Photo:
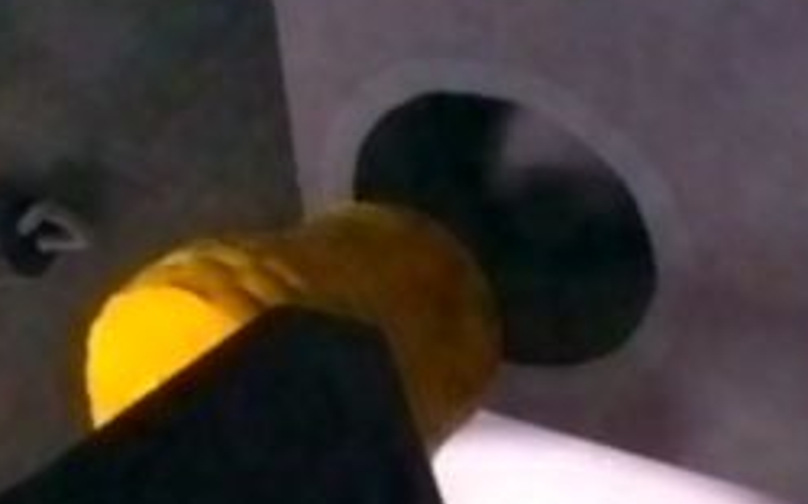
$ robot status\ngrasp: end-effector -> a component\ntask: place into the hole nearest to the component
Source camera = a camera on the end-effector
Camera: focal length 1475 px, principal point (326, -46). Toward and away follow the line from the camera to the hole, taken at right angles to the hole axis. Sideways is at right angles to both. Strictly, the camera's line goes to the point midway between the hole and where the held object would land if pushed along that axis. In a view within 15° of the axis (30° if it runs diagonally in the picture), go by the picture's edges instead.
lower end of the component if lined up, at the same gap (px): (482, 253)
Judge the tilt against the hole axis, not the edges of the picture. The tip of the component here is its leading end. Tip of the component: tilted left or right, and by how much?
Right by 12.9°
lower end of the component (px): (415, 299)
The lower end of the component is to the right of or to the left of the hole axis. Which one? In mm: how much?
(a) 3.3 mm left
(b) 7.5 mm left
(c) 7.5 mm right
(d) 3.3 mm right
a
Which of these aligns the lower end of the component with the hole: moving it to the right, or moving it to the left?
right
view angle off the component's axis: 48.0 degrees
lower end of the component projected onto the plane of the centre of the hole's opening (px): (429, 279)
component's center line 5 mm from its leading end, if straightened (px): (396, 325)
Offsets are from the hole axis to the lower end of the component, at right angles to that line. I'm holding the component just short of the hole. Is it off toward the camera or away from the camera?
It's off away from the camera.
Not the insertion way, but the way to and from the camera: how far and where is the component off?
12.7 mm too far from the camera
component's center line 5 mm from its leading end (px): (389, 318)
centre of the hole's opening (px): (496, 233)
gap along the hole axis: 4.0 mm
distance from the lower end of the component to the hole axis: 13.1 mm
